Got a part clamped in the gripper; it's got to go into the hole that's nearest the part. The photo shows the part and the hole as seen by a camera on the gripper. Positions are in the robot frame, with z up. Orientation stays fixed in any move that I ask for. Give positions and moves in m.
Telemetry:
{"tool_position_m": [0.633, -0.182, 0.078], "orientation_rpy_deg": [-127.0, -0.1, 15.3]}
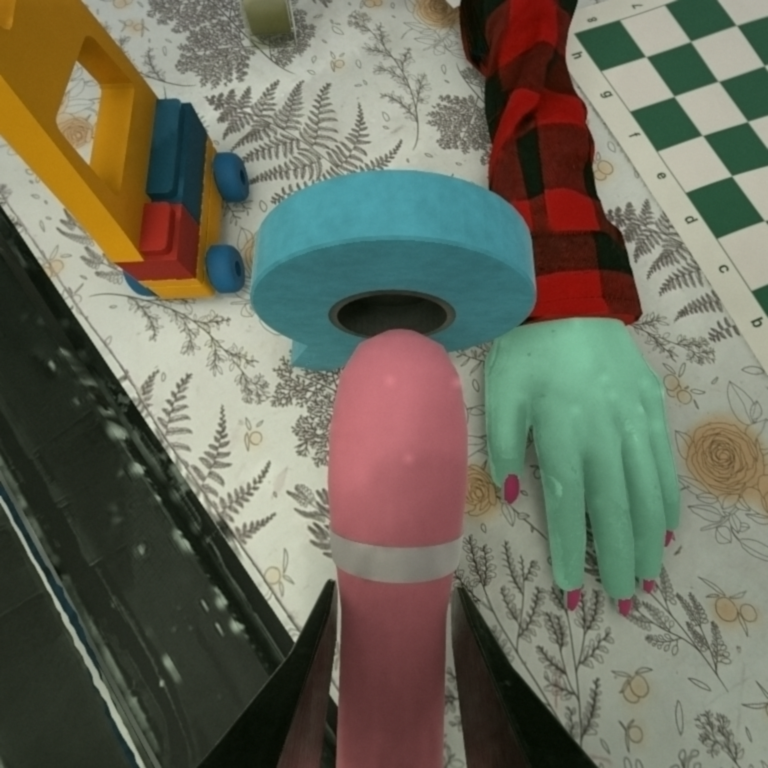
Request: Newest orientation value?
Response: [-127.0, -0.1, 15.3]
